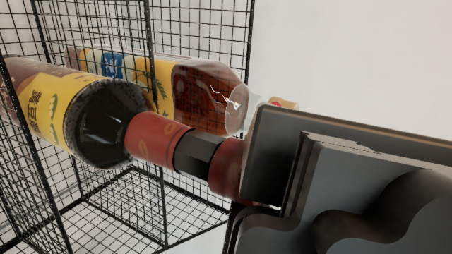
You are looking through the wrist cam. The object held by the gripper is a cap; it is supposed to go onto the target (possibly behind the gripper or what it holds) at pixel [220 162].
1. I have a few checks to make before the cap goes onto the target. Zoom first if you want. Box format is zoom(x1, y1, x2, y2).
zoom(170, 110, 270, 210)
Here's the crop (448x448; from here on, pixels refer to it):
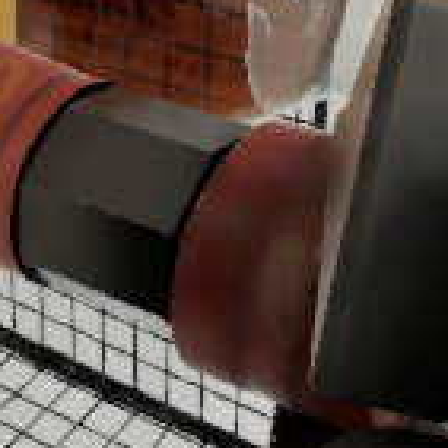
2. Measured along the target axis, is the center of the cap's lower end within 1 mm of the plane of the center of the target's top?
Yes
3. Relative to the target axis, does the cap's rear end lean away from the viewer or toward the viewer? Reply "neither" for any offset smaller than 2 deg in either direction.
neither
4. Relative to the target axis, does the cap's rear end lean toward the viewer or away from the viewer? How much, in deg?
1 deg toward
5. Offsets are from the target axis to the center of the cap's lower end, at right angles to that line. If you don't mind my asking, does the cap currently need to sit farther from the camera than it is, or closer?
closer
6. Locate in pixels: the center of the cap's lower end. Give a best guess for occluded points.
(235, 241)
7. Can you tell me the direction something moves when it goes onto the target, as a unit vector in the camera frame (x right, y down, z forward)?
[-0.87, -0.25, 0.43]
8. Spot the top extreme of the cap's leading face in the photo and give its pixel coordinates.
(279, 119)
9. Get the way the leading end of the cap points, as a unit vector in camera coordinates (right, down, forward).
[-0.86, -0.24, 0.44]
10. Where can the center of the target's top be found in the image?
(225, 236)
